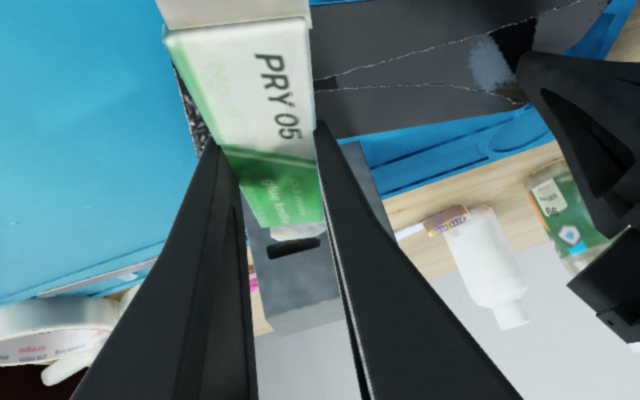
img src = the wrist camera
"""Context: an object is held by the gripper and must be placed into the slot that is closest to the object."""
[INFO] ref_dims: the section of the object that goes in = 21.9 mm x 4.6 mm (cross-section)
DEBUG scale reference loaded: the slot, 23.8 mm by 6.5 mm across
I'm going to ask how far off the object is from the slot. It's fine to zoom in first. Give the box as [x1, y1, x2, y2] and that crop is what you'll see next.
[210, 110, 420, 320]
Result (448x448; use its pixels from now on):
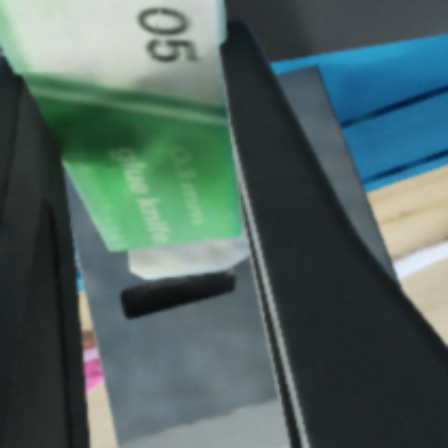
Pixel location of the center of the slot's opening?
(179, 290)
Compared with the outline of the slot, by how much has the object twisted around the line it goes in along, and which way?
Clockwise, 7°.
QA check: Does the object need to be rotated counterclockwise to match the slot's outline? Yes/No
Yes
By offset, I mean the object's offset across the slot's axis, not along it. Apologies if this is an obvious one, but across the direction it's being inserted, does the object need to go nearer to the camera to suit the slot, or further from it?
further
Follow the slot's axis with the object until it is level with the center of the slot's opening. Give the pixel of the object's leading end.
(199, 316)
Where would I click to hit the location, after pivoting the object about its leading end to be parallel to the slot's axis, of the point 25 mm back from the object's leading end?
(175, 215)
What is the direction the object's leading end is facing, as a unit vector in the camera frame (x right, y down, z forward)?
[0.04, 0.43, 0.90]
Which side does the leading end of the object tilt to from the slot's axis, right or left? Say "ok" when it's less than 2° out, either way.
ok
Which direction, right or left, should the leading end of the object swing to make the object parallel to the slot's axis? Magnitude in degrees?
0°
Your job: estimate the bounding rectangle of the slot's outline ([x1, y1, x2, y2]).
[121, 263, 236, 318]
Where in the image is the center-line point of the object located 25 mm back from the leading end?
(174, 216)
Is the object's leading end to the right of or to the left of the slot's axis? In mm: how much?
Right, 2.4 mm
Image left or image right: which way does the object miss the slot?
Image right
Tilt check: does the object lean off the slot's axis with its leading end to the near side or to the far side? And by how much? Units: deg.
0°
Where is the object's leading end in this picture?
(189, 274)
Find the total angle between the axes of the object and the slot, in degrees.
0°
